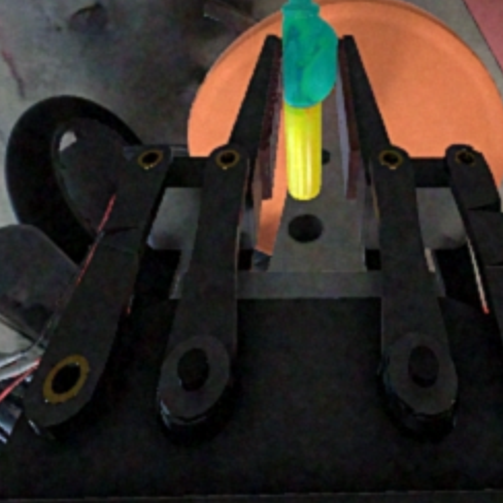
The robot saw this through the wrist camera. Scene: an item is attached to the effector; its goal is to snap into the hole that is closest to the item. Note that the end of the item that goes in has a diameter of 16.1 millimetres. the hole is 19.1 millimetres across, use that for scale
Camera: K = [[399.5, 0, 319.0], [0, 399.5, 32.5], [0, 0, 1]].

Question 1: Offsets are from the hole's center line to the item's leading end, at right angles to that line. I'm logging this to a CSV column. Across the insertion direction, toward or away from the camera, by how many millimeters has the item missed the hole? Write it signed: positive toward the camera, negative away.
13
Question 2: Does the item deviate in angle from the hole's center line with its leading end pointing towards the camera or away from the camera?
towards
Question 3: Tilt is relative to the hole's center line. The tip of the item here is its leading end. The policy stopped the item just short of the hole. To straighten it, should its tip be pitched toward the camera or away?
Its tip should be pitched away from the camera.
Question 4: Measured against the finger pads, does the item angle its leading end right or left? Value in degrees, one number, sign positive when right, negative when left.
1
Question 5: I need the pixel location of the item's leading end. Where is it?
(304, 193)
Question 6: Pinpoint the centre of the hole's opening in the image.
(305, 228)
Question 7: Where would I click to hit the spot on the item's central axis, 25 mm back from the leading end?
(303, 147)
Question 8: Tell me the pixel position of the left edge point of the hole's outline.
(287, 229)
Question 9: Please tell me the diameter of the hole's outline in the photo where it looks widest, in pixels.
35
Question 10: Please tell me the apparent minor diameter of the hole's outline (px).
28
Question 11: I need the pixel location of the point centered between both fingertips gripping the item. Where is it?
(309, 60)
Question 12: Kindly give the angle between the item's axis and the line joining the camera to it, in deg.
53
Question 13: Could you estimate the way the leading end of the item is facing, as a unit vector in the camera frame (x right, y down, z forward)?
[0.01, 0.96, 0.27]
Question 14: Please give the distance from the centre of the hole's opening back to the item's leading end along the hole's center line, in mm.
35
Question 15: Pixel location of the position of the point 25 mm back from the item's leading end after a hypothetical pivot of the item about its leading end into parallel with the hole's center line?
(302, 150)
